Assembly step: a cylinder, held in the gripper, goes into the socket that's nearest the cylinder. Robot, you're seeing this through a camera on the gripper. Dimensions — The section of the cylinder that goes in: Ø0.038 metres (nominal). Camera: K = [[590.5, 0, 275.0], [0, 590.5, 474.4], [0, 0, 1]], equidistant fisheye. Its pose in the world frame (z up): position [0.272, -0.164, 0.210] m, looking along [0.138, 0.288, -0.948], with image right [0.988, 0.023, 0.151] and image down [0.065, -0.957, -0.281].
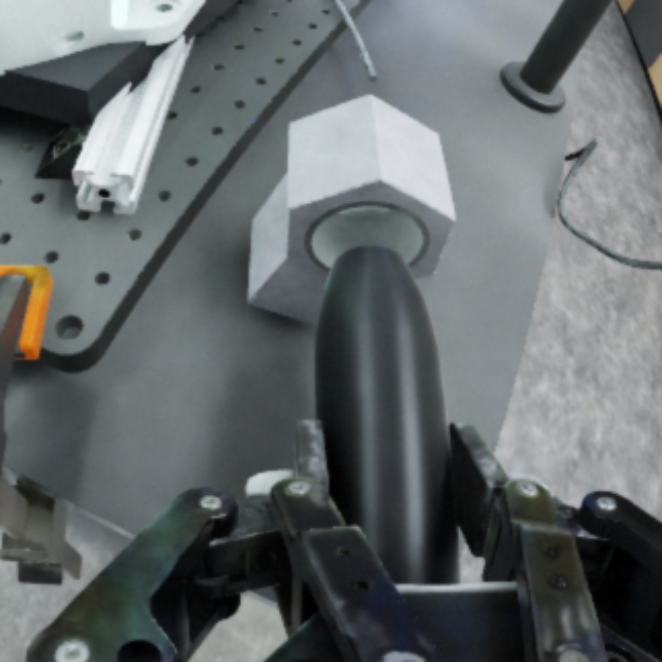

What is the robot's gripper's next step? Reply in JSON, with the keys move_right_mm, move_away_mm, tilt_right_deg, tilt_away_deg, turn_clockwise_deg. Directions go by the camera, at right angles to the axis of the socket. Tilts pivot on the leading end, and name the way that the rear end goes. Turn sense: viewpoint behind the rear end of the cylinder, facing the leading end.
{"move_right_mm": 0.2, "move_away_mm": 0.4, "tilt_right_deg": -1, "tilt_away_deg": 1, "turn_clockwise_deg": 0}
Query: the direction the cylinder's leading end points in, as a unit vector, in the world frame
[-0.02, 1.00, -0.02]
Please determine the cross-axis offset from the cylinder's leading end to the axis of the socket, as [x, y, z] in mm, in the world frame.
[0.3, 0.0, -0.3]
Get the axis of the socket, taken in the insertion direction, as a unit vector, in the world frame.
[0.00, 1.00, 0.00]
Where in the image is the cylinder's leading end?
(368, 265)
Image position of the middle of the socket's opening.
(367, 243)
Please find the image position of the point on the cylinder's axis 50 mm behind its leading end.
(380, 398)
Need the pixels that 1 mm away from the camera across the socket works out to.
1.8
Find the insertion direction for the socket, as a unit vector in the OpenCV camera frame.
[0.02, -0.96, 0.29]
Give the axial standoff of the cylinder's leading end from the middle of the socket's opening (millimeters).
10.1 mm
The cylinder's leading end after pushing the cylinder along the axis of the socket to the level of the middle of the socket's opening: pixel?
(366, 242)
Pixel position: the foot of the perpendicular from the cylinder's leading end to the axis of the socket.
(369, 266)
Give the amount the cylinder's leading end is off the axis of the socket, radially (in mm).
0.4 mm
